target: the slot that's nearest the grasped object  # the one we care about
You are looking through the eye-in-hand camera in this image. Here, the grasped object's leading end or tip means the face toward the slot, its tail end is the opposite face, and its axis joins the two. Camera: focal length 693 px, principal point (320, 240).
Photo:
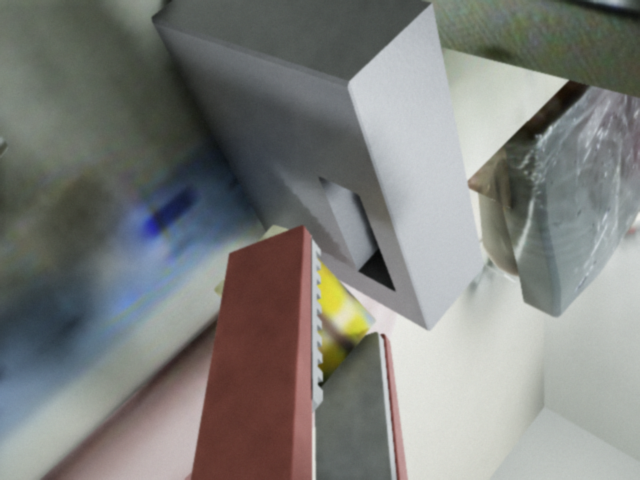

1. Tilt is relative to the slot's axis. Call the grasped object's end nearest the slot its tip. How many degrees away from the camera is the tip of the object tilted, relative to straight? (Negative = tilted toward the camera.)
-7.0°
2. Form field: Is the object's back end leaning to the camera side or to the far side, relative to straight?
The back end leans 7.0° to the far side.
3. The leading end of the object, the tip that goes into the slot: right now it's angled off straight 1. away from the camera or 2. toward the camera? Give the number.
2
